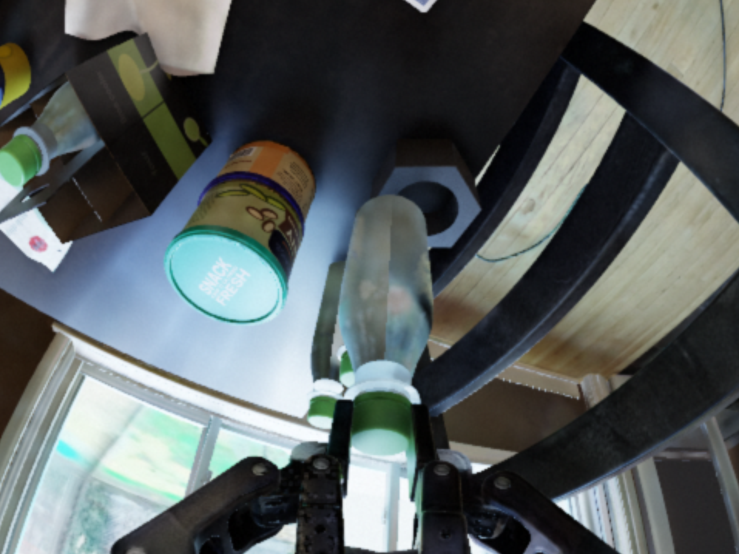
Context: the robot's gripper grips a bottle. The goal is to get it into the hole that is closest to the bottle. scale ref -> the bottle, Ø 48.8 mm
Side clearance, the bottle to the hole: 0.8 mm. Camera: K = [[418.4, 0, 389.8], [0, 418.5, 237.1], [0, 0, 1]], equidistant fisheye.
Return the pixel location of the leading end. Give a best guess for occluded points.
(390,226)
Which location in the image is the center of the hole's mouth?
(425,209)
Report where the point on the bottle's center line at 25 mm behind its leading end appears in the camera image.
(389,247)
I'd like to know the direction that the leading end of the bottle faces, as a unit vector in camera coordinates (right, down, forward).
[0.02, -0.53, 0.85]
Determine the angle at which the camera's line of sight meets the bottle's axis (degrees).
30.8
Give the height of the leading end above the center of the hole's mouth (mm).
31.7
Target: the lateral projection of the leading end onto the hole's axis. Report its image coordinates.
(426,236)
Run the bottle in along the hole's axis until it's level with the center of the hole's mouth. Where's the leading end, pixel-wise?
(391,201)
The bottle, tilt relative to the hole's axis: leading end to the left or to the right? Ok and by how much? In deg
0.9° left
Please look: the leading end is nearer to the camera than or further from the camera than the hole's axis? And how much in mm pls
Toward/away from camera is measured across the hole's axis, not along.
7.7 mm nearer
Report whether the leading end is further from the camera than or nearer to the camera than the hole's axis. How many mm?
7.7 mm nearer
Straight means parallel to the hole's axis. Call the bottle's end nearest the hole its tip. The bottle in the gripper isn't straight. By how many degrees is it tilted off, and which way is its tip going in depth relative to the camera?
6.2°, tip away from the camera
